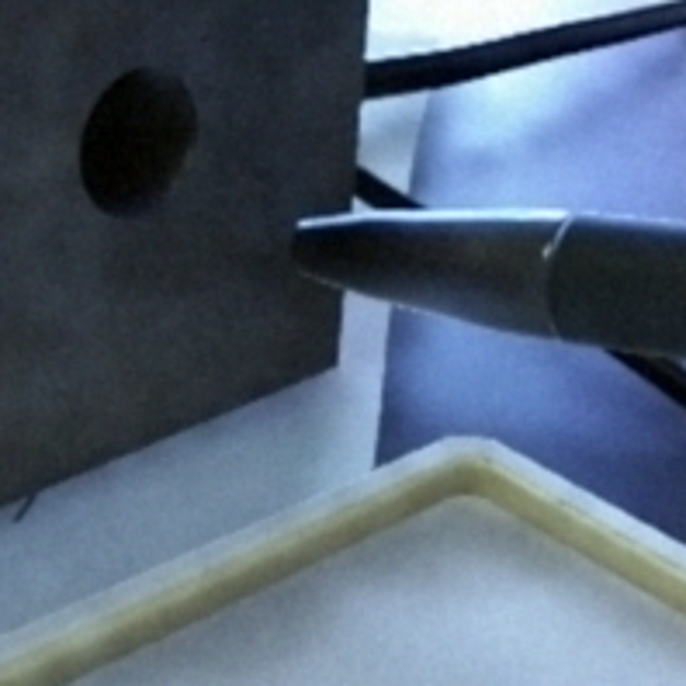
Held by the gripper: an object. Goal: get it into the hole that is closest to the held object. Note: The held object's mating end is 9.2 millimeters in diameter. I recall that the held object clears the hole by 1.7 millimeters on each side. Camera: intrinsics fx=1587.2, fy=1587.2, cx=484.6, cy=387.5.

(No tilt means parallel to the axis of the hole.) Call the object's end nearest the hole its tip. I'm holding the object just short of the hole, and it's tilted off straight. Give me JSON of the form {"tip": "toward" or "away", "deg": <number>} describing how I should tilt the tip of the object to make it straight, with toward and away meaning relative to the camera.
{"tip": "away", "deg": 5}
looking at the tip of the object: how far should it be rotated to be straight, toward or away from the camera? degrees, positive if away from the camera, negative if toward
+5°
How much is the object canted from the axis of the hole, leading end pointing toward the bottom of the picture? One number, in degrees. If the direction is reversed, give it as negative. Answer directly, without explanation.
14
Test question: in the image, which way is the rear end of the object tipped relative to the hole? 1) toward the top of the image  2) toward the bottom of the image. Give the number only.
1
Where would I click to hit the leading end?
[304, 247]
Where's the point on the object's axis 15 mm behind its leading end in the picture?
[485, 268]
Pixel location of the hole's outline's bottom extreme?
[111, 217]
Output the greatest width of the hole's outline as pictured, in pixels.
157
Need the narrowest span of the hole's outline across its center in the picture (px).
112
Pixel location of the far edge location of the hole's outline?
[190, 165]
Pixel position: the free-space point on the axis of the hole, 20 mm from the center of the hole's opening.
[325, 218]
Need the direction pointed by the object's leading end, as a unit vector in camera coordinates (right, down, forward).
[-0.90, -0.14, 0.41]
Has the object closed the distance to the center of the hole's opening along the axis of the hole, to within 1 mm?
no
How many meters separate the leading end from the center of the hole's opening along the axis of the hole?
0.019 m
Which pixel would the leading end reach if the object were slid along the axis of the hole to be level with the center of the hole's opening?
[130, 174]
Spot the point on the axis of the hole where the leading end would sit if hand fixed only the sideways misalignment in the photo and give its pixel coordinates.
[316, 214]
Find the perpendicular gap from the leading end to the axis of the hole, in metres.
0.003
